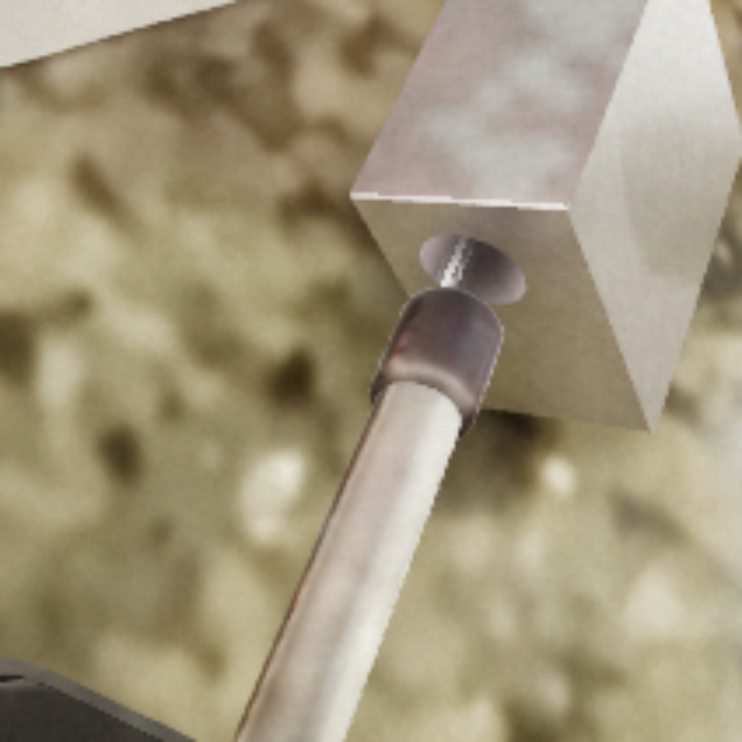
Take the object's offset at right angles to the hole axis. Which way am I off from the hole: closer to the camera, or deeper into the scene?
Deeper into the scene.
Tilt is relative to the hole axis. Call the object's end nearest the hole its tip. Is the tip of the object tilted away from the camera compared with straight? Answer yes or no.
yes
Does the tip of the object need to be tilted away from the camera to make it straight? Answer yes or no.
no
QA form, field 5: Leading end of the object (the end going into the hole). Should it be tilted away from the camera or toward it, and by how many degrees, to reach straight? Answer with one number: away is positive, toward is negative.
-14°
